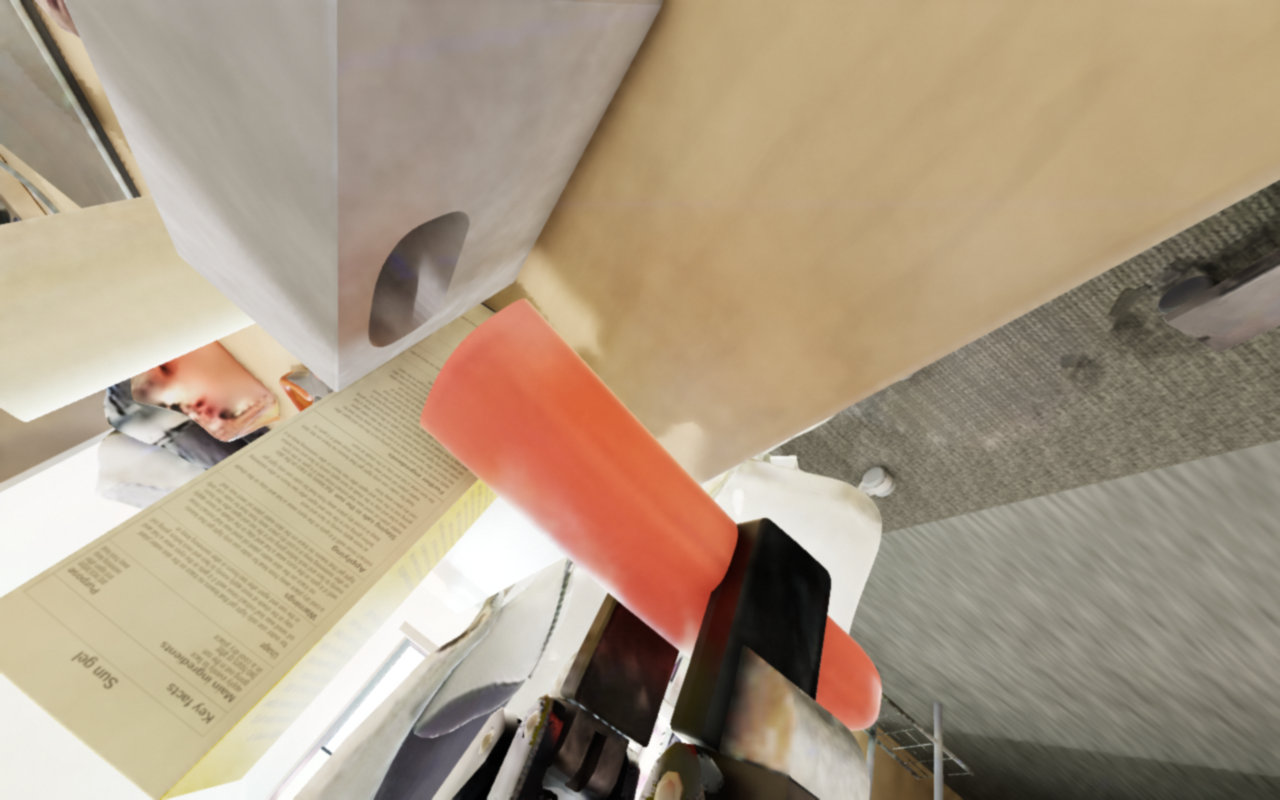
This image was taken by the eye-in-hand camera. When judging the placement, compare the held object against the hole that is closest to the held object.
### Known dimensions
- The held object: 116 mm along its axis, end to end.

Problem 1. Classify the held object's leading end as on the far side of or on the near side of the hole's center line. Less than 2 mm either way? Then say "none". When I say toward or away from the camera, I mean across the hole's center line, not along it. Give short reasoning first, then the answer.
Leading end at [467, 368], hole at [416, 288]
Gap along the axis ≈ 21.4 mm
Pushed straight in, it lands at [384, 289]
Its miss has a component of 19.2 px to the near side
Scale that way ≈ 2.1 px/mm
Offset = 19.2 / 2.1 = 9.1 mm
Final answer: Near side
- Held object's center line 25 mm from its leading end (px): [557, 452]
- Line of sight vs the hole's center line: 69°
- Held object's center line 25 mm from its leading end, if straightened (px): [557, 453]
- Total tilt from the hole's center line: 0°
